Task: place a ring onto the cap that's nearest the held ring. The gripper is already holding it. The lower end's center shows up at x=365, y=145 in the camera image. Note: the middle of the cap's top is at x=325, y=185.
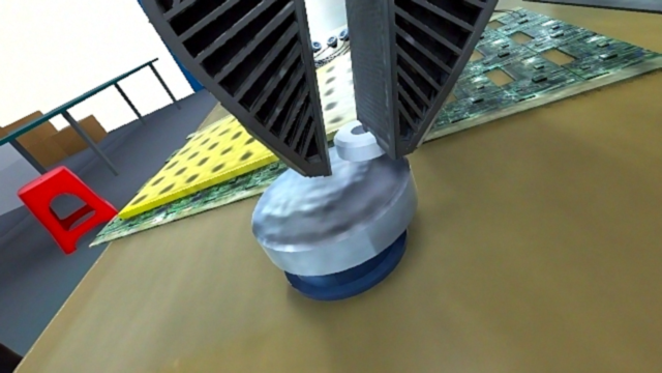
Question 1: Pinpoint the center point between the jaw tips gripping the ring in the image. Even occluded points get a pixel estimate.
x=368, y=140

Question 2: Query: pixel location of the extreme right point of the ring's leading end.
x=394, y=136

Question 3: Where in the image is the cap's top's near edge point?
x=340, y=237

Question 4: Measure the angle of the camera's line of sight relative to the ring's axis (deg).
64

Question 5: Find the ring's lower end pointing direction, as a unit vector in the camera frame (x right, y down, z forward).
[0.27, 0.81, 0.52]

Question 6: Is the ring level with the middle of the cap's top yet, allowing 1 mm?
no

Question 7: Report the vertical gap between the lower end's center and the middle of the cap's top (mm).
5.1

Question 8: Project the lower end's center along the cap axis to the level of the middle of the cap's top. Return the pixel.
x=371, y=161

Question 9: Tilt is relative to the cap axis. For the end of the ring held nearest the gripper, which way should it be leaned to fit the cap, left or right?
left

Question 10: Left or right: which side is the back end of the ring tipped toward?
Right

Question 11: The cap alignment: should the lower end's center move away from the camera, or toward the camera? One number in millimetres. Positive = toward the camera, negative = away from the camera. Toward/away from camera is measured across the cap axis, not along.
2.0

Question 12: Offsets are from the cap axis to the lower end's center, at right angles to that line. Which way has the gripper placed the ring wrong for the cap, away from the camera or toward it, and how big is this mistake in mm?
Away from the camera, 2.0 mm.

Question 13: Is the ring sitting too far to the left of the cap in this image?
No
